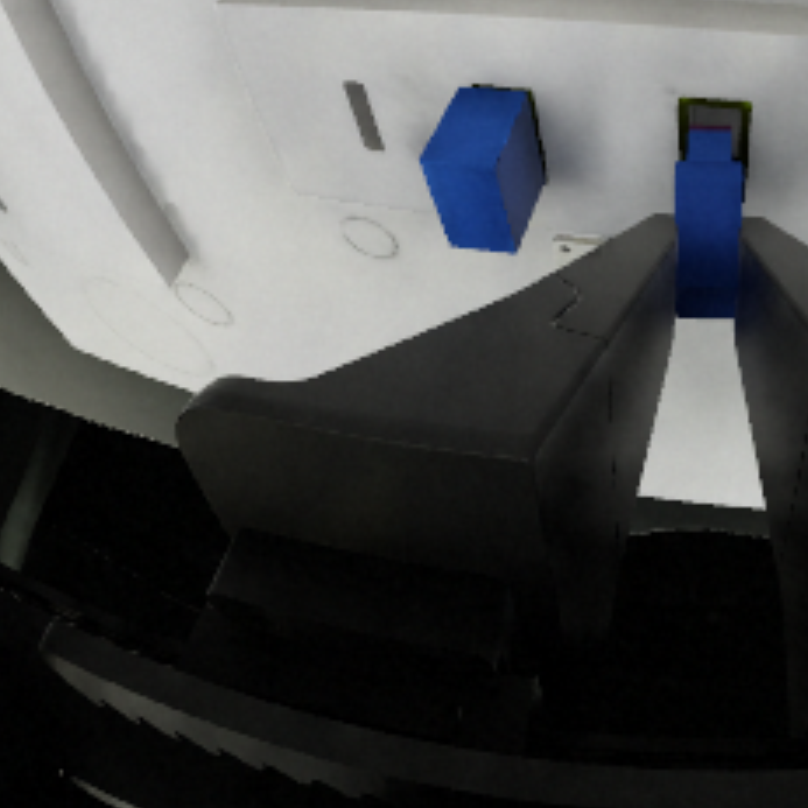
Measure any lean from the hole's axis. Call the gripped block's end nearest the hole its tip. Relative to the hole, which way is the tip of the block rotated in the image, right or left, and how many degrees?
Left, 6 degrees

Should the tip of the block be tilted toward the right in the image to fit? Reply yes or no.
yes

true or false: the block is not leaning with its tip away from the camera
true

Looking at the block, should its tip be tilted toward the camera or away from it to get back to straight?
away

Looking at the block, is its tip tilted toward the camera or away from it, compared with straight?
toward
